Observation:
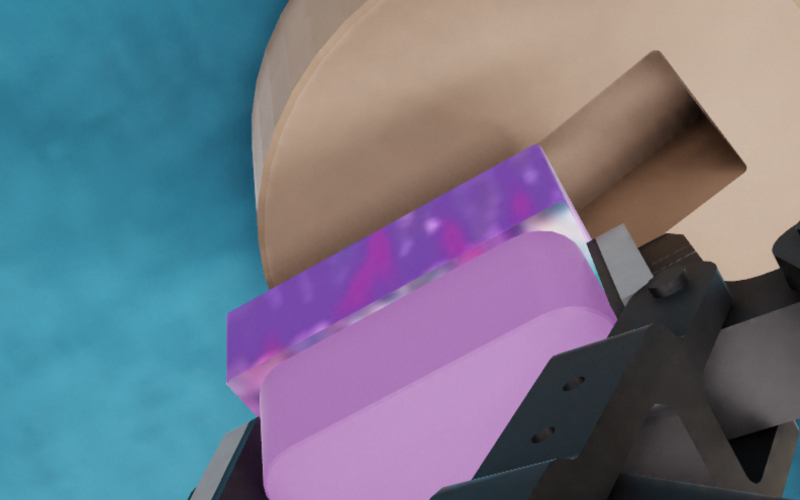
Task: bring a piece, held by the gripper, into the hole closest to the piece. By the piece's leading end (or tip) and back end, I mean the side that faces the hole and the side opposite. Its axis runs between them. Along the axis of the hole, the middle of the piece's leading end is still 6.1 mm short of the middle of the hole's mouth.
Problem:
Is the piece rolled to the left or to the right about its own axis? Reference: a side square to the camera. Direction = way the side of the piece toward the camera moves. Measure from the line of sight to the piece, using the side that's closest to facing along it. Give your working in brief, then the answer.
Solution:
Across its leading end, its midline runs from (273, 372) to (575, 209)
Square to the camera, that would run from (251, 335) to (589, 250)
So it's rolled about 17° to the left
Answer: left

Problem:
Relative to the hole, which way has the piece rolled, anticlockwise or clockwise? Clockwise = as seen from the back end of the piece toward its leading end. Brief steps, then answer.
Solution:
Across its leading end, its midline runs from (273, 372) to (575, 209)
Matched to the hole, that would run from (295, 391) to (558, 185)
So it's rolled about 12° clockwise
Answer: clockwise
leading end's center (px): (421, 292)
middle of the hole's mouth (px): (564, 221)
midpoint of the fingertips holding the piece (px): (451, 383)
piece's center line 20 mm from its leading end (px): (438, 362)
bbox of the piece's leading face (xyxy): [223, 141, 609, 424]
